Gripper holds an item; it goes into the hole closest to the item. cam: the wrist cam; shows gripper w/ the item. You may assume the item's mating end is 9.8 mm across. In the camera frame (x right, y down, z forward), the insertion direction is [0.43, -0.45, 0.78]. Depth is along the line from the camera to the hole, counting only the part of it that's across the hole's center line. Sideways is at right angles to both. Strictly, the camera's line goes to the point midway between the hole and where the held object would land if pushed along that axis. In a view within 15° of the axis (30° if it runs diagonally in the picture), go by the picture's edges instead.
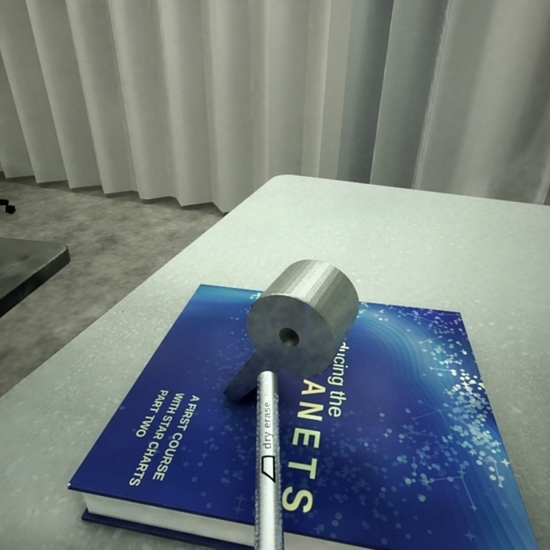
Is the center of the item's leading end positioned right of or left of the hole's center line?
right

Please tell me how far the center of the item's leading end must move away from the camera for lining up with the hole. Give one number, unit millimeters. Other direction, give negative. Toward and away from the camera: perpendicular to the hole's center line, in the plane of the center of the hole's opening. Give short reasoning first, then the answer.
Leading end at [267, 377], hole at [289, 337]
Gap along the axis ≈ 27.5 mm
Pushed straight in, it lands at [290, 345]
Its miss has a component of 5.6 px farther from the camera
Scale that way ≈ 1.36 px/mm
Offset = 5.6 / 1.36 = 4.1 mm
Answer: -4.1

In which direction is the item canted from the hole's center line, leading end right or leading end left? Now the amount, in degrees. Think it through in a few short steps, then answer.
Leading end at [267, 377]
50 mm back along its center line: [268, 470]
If it were straight, that would be at [210, 458]
The difference has a component of 53.5 px right
At about 2.62 px/mm, that's 53.5 / 2.62 = 20.4 mm
Its rear end leans asin(20.4 / 50) = 24° that way, so its leading end points left
Answer: 24° left
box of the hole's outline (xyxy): [279, 327, 299, 346]
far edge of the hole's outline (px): [284, 343]
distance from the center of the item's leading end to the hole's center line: 5.2 mm
